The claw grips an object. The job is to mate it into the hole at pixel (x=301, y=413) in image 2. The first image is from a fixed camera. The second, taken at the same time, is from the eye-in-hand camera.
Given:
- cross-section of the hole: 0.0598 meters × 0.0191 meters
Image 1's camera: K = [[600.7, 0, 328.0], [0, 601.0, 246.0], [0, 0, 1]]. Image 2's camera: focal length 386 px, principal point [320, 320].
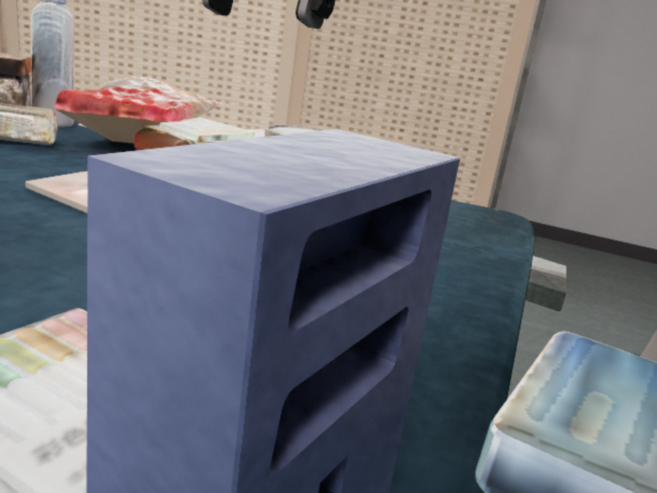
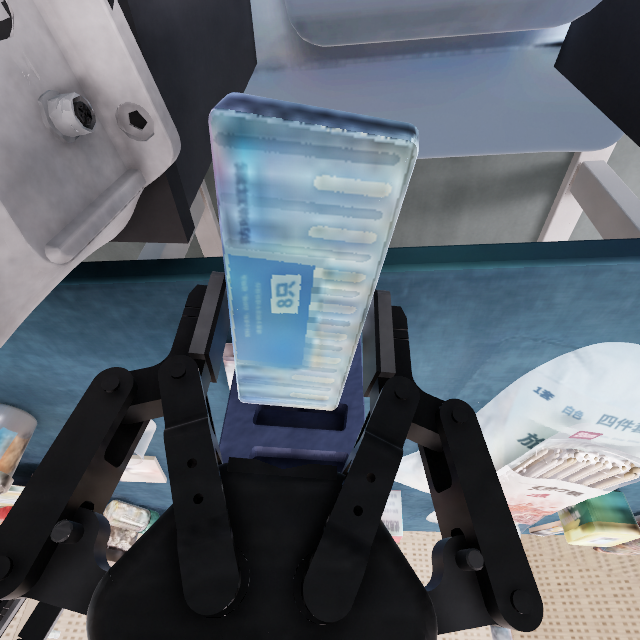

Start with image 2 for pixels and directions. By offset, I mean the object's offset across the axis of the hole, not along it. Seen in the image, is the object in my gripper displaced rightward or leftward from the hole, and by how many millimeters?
Leftward, 7.3 mm
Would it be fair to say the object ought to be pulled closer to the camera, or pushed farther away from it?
pushed
